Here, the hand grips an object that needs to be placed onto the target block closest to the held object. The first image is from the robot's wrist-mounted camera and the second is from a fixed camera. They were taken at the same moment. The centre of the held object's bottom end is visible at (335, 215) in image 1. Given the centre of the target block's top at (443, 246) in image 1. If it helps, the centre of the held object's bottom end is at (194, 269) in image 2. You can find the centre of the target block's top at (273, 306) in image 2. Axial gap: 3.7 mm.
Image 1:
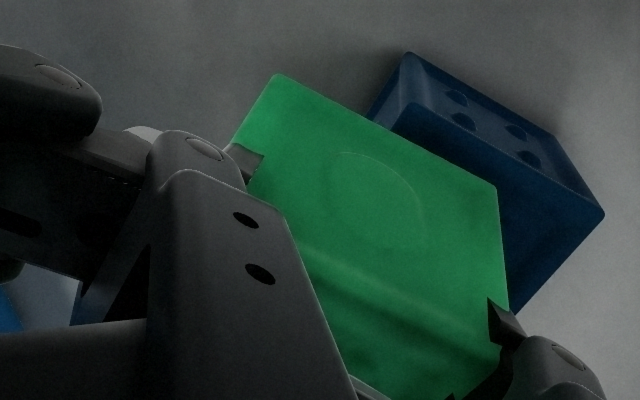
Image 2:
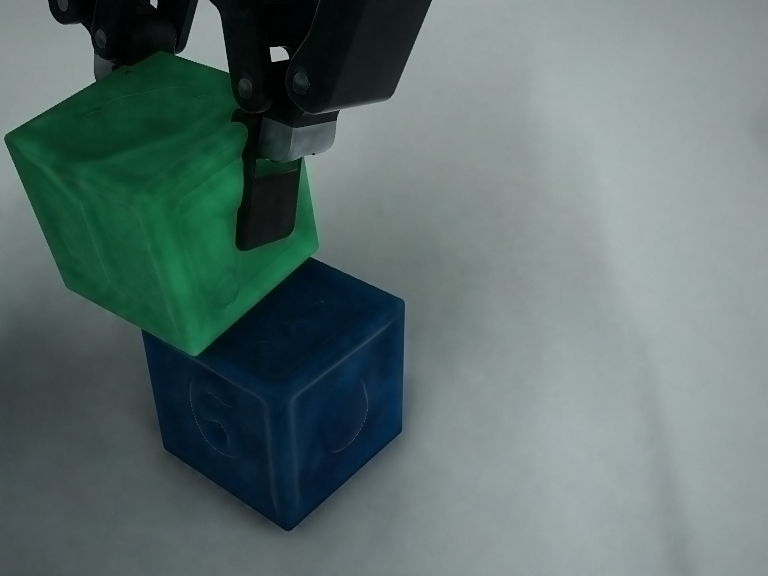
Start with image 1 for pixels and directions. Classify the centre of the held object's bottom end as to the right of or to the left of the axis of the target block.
Left
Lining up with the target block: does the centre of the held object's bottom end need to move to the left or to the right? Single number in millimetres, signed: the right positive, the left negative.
26
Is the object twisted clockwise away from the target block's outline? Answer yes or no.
No
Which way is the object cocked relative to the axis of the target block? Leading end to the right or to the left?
Right
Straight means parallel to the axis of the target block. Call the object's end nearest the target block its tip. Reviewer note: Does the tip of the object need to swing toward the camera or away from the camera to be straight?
The tip needs to swing 7° away from the camera.
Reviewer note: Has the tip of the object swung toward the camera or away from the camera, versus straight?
The tip has swung 7° toward the camera.
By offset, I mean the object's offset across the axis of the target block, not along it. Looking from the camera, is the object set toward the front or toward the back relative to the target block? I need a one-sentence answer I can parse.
It is set toward the front.
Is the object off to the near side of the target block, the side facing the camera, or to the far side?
near
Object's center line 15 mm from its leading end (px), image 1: (324, 254)
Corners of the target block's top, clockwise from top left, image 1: (408, 98), (610, 216), (471, 367), (294, 274)
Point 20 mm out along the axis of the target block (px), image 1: (449, 293)
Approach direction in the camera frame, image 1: [0.11, -0.44, 0.89]
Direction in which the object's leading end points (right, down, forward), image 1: [0.18, -0.54, 0.82]
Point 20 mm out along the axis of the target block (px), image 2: (269, 248)
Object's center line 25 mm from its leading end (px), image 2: (175, 201)
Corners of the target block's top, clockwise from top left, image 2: (136, 314), (271, 235), (407, 298), (277, 397)
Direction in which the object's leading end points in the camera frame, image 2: [0.07, 0.74, 0.67]
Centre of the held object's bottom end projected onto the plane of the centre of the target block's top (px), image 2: (195, 279)
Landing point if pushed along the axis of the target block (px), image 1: (336, 208)
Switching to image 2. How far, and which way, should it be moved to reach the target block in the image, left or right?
22 mm right
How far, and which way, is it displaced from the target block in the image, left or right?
22 mm left
